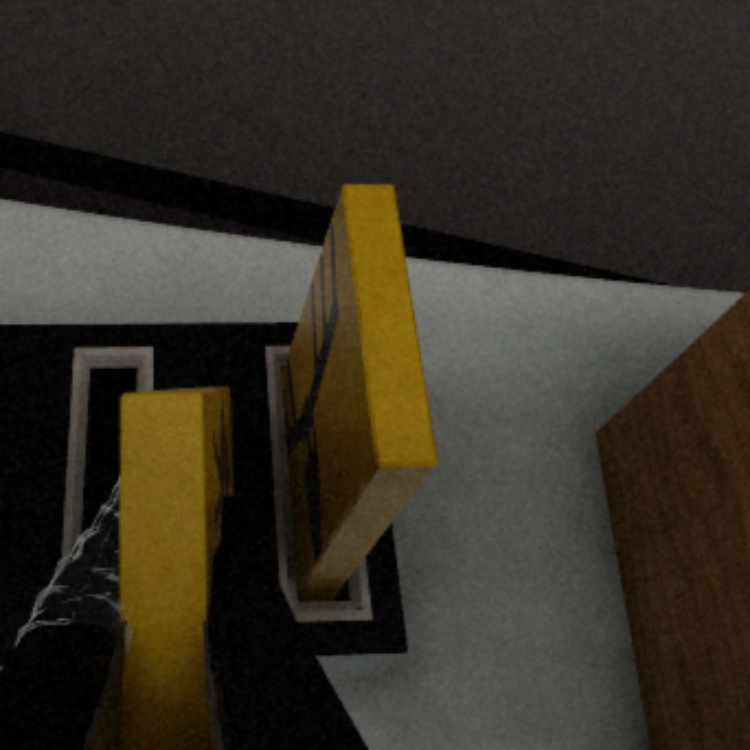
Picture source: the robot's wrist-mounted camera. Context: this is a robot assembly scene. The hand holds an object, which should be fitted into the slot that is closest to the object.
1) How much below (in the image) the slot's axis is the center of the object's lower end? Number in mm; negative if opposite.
6.0
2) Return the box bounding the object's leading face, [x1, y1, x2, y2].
[187, 386, 238, 638]
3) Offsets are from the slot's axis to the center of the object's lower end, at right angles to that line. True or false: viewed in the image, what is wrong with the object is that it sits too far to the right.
True
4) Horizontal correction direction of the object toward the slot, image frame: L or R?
L
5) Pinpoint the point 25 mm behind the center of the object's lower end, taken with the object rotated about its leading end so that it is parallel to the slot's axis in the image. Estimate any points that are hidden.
(223, 460)
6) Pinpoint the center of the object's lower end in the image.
(211, 507)
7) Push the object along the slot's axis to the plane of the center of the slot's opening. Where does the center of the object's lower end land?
(208, 519)
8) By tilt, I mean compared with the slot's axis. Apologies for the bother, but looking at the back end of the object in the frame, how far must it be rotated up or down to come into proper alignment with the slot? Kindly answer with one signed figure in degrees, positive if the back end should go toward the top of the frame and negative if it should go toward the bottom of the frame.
+18°
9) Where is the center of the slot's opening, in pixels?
(109, 476)
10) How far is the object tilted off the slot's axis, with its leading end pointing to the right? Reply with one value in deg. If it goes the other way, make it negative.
6
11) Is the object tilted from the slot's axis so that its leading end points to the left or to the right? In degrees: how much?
Right, 6°
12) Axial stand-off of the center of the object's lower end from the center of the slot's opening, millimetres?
Can't tell exactly from nearly end-on: roughly 0 to 12 mm. A side view would settle it.
